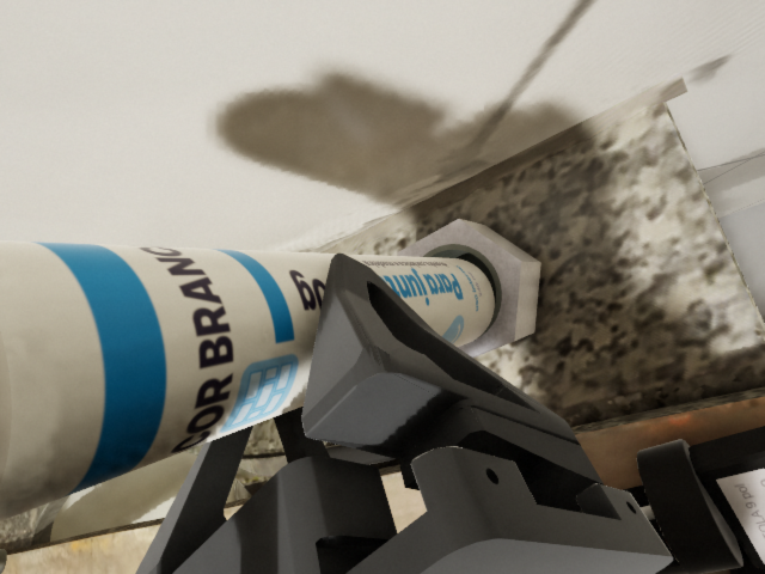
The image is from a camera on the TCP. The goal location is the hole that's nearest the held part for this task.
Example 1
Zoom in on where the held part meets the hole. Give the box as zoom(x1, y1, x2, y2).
zoom(240, 110, 600, 470)
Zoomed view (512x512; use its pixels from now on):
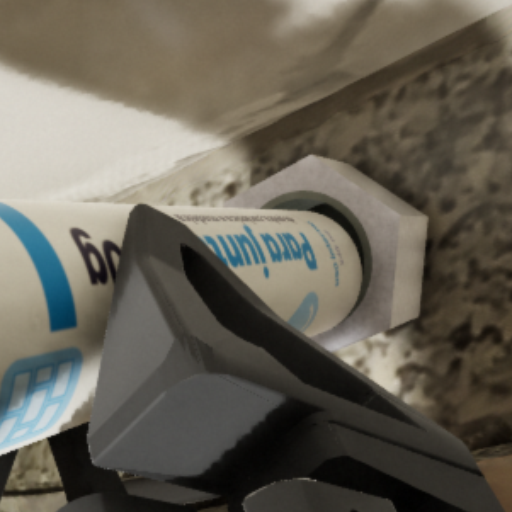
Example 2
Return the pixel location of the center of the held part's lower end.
x=300, y=273
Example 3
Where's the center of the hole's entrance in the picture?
x=301, y=262
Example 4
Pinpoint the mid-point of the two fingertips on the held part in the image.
x=93, y=290
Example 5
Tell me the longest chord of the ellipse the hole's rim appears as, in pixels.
127 px
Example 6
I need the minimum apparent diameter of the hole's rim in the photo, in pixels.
119 px
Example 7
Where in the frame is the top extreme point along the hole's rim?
x=294, y=199
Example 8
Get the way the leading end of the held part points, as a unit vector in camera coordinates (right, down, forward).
[0.49, -0.03, 0.87]
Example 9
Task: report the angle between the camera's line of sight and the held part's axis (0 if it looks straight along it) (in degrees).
22°
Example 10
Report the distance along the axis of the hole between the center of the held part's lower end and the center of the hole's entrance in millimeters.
4.1 mm
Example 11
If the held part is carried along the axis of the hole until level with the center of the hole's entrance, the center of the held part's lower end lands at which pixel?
x=304, y=272
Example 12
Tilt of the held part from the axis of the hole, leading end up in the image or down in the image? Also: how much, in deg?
up, 1°
